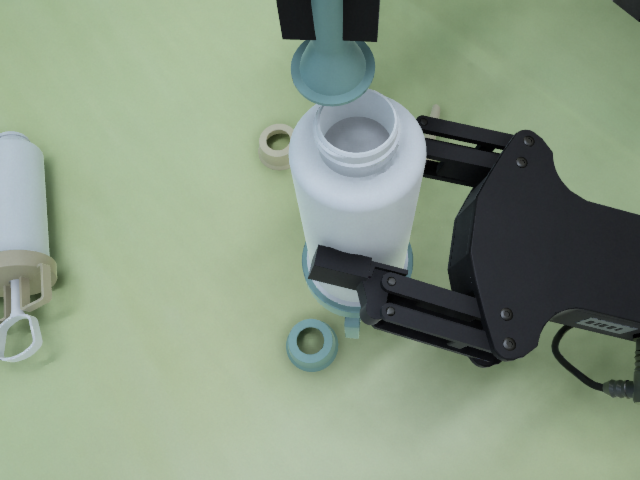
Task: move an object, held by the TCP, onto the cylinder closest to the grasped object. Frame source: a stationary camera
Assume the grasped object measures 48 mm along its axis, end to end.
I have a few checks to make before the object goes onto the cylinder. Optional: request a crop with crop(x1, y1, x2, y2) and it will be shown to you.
crop(210, 20, 430, 240)
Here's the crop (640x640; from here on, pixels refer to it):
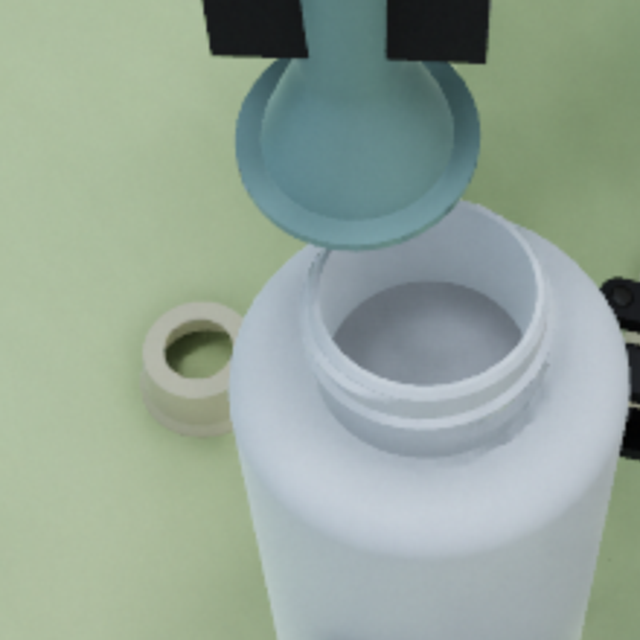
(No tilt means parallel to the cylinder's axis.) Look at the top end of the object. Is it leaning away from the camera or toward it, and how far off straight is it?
Toward the camera, 5.4 degrees
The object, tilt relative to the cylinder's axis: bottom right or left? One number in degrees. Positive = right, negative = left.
-0.2
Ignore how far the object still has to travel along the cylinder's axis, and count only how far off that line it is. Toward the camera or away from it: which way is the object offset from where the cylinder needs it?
Away
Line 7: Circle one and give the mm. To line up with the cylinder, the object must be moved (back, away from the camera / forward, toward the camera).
Forward, toward the camera, 4 mm
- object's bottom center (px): (357, 142)
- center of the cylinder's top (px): (427, 290)
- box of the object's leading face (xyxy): [237, 38, 479, 251]
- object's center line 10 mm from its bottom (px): (352, 73)
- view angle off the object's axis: 33.3°
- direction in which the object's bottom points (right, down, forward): [0.06, 0.29, 0.96]
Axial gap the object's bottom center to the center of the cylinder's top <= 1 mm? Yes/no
no
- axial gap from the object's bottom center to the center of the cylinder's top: 0.017 m
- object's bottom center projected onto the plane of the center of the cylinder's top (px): (365, 255)
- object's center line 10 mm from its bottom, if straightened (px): (351, 64)
